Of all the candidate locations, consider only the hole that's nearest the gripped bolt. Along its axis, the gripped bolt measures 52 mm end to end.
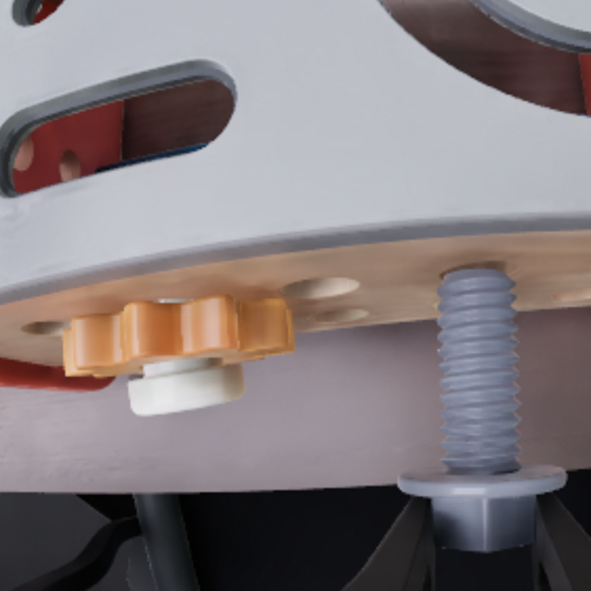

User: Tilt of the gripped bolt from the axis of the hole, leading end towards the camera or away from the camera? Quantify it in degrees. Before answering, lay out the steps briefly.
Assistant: If it were straight, the gripped bolt would be seen about 76° from end-on
It's seen about 76° from end-on
Its back end leans 76 - 76 = 0°
So: 0°
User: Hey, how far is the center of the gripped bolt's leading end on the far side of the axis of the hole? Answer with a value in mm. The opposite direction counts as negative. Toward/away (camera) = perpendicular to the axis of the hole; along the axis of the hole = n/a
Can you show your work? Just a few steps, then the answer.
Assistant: Leading end at (478, 276), hole at (479, 272)
Gap along the axis ≈ 3.3 mm
Pushed straight in, it lands at (476, 260)
Its miss has a component of 11.8 px towards the camera
Scale that way ≈ 1.2 px/mm
Offset = 11.8 / 1.2 = 9.8 mm
So: -9.8
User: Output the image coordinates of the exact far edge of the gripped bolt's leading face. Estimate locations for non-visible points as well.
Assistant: (479, 284)
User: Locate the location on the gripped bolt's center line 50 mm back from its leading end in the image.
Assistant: (485, 528)
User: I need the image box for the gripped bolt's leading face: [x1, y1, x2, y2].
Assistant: [442, 267, 514, 284]
